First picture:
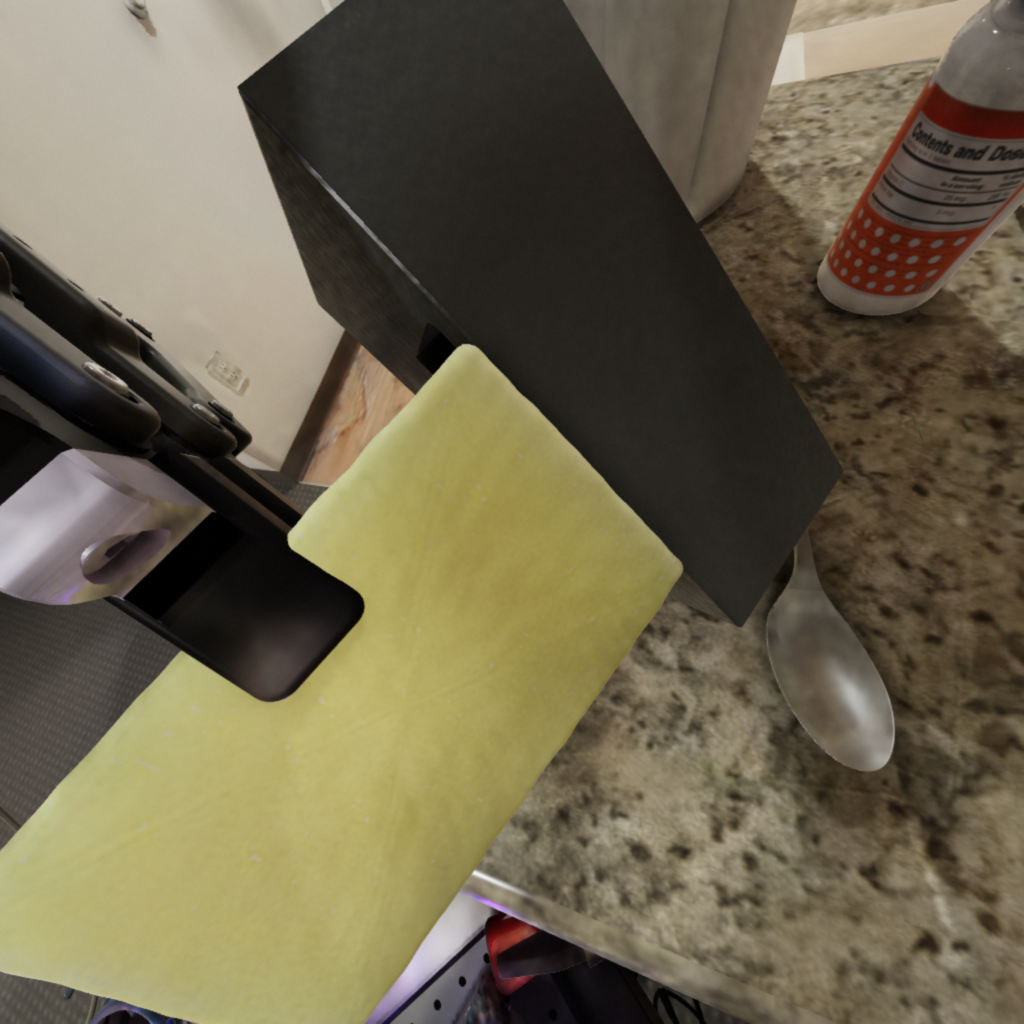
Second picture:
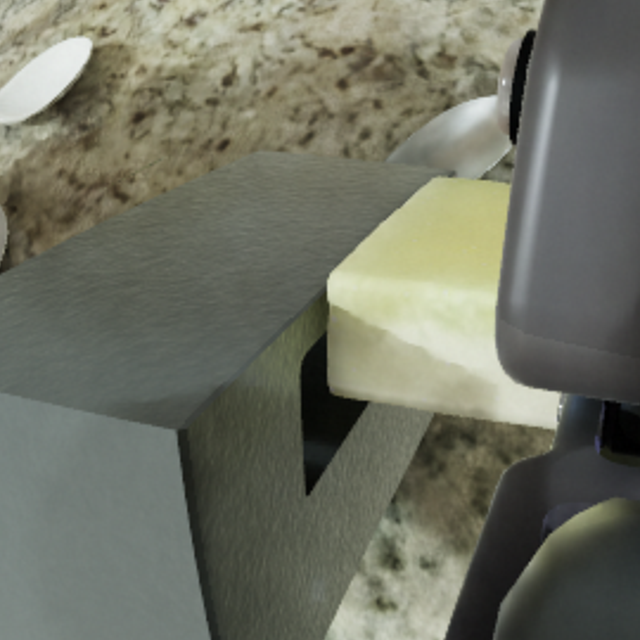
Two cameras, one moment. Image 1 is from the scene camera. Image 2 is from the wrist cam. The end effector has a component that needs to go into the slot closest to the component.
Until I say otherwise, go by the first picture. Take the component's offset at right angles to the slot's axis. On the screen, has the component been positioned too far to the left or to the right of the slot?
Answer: It has been positioned too far to the right.
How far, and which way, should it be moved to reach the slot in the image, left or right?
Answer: 10.7 mm left
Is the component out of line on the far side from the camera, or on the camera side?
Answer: On the camera side, 11.2 mm.
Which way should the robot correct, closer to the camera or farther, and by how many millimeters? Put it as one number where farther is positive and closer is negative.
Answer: +11.2 mm
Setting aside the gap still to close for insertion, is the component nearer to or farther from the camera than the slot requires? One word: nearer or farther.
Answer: nearer
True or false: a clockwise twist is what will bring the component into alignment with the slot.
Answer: True
